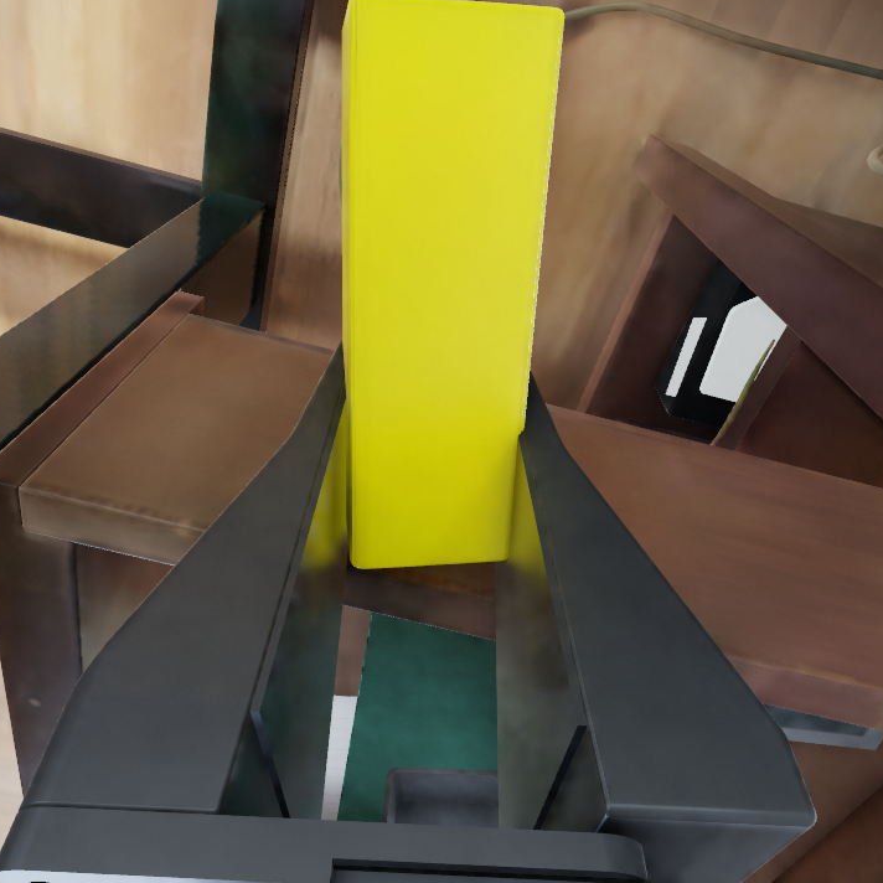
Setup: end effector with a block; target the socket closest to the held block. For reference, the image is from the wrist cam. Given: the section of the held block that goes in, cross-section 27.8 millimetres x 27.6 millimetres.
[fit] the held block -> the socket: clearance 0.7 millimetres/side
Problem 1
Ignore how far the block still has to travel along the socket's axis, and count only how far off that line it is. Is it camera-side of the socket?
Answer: No.

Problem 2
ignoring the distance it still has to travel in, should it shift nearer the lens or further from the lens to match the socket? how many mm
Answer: nearer the lens, 6.5 mm

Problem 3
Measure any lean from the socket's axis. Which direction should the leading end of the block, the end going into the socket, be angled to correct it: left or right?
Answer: right

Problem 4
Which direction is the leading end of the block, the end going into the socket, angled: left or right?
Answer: left

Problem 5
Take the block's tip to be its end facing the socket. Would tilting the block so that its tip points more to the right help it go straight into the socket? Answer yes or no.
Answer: yes

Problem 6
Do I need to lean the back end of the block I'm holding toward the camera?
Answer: Yes.

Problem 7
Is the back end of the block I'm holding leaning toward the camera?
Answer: No.

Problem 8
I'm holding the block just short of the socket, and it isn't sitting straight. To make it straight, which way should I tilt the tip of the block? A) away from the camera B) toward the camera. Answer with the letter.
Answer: A

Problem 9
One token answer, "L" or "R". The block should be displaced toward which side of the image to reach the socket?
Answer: L

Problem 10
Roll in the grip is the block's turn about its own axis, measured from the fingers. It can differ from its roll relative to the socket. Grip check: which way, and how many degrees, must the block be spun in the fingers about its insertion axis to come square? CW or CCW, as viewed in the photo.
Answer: CW 10°

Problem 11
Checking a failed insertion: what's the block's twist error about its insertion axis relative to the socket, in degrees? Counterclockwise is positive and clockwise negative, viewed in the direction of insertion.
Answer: 13°

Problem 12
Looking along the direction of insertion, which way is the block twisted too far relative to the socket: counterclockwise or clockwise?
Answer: counterclockwise
